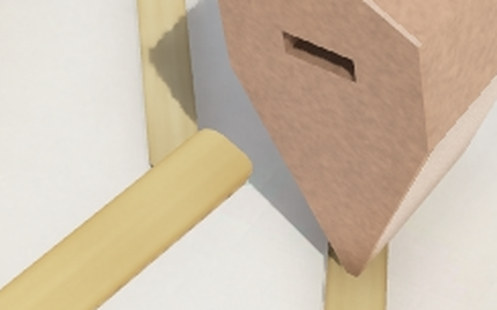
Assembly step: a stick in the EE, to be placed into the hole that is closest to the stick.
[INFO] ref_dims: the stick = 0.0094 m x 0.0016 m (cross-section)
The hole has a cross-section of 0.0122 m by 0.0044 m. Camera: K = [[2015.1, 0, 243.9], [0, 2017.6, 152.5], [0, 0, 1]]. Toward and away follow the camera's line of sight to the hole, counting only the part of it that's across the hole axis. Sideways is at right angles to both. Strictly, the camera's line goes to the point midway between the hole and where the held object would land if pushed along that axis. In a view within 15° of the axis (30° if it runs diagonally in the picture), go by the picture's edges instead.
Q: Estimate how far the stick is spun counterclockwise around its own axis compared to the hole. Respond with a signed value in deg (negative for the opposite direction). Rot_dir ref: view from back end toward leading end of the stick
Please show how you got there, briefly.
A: Across its leading end, its midline runs from x=208, y=127 to x=256, y=169
Matched to the hole, that would run from x=206, y=136 to x=258, y=160
So it's rolled about 22° clockwise
Final answer: -22

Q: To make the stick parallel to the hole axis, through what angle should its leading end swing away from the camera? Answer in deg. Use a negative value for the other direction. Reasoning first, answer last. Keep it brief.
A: If it were straight, the stick would be seen about 61° from end-on
It's seen about 53° from end-on
Its back end leans 61 - 53 = 8° towards the camera, so its leading end points away from the camera
Final answer: -8

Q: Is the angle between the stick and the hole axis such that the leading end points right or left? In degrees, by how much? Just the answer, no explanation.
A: 6 deg right

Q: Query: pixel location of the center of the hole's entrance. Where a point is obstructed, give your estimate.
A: x=319, y=56

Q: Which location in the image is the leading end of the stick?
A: x=232, y=148

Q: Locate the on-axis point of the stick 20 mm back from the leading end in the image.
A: x=136, y=227

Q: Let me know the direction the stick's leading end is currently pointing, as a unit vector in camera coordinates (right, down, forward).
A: [0.61, -0.51, 0.61]

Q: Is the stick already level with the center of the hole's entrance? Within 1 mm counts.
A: No

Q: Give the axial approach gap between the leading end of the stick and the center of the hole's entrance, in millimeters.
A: 20.0

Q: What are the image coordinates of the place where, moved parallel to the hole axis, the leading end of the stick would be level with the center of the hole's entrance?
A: x=317, y=56
